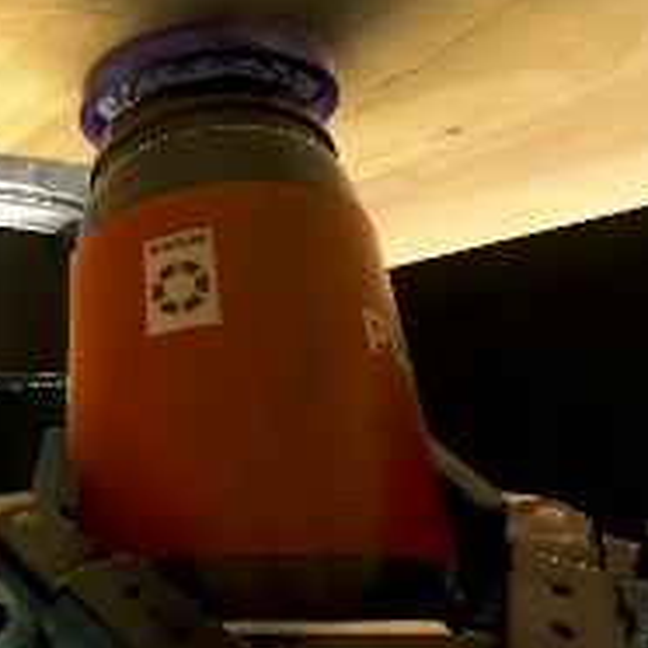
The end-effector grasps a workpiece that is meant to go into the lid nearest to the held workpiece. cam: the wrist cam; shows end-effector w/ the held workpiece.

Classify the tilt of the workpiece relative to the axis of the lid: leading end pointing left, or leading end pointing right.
left
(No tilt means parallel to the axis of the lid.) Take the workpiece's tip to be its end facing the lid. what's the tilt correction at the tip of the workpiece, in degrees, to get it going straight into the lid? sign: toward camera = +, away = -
+17°
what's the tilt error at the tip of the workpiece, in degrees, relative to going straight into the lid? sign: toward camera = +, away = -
-17°
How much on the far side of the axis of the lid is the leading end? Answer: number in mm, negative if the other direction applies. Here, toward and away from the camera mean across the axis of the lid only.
1.6
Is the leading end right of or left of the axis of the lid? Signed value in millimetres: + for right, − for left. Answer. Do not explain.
0.1
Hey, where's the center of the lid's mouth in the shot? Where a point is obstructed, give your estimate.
(204, 117)
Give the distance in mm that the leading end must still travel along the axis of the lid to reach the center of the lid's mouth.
10.0 mm
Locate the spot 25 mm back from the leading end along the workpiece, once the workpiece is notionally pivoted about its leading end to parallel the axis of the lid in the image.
(213, 248)
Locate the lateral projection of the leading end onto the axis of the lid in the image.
(207, 153)
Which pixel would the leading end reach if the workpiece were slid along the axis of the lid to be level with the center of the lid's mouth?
(205, 120)
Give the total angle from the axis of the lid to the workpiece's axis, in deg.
17°
